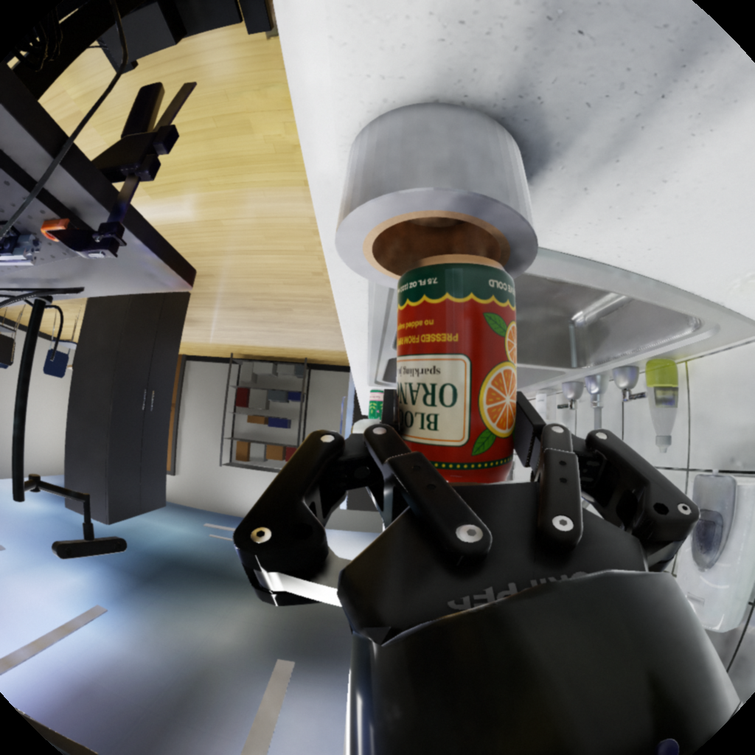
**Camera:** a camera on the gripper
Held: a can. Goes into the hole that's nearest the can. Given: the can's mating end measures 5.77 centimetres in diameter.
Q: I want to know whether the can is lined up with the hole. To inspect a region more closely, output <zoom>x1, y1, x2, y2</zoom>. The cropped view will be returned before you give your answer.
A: <zoom>270, 150, 640, 520</zoom>
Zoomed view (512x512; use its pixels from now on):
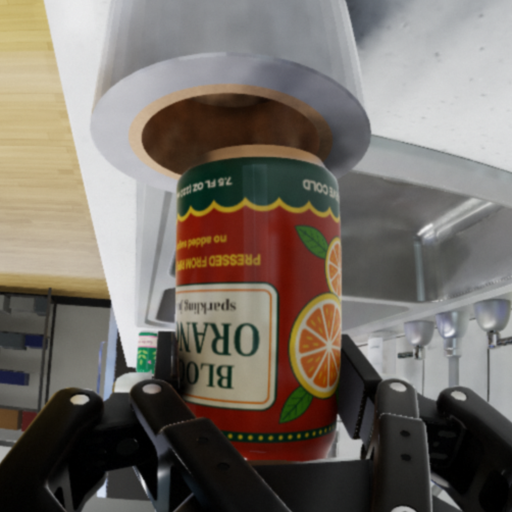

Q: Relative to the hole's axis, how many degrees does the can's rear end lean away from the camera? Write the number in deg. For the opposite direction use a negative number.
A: 10

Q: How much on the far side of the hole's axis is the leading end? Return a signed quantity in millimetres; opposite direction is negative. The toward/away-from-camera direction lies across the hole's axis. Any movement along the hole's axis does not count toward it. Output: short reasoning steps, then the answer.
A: Leading end at [256, 166], hole at [230, 145]
Gap along the axis ≈ 5.5 mm
Pushed straight in, it lands at [256, 153]
Its miss has a component of 7.8 px away from the camera
Scale that way ≈ 1.37 px/mm
Offset = 7.8 / 1.37 = 5.7 mm
Answer: 5.7

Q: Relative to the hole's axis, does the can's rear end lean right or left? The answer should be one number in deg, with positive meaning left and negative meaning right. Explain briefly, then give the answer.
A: Leading end at [256, 166]
50 mm back along its center line: [258, 306]
If it were straight, that would be at [255, 303]
The difference has a component of 3.4 px right
At about 2.95 px/mm, that's 3.4 / 2.95 = 1.2 mm
Its rear end leans asin(1.2 / 50) = 1° that way, so its leading end points left
Answer: -1

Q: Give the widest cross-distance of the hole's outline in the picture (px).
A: 178 px

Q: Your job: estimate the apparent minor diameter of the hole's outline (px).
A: 90 px

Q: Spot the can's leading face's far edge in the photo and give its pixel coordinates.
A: [254, 185]

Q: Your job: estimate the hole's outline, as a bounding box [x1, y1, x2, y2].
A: [141, 93, 319, 183]

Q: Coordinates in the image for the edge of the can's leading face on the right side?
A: [323, 168]

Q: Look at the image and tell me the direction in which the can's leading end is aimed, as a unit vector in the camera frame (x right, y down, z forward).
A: [0.02, -1.00, 0.00]

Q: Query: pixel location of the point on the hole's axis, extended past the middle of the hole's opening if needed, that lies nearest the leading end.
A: [230, 159]
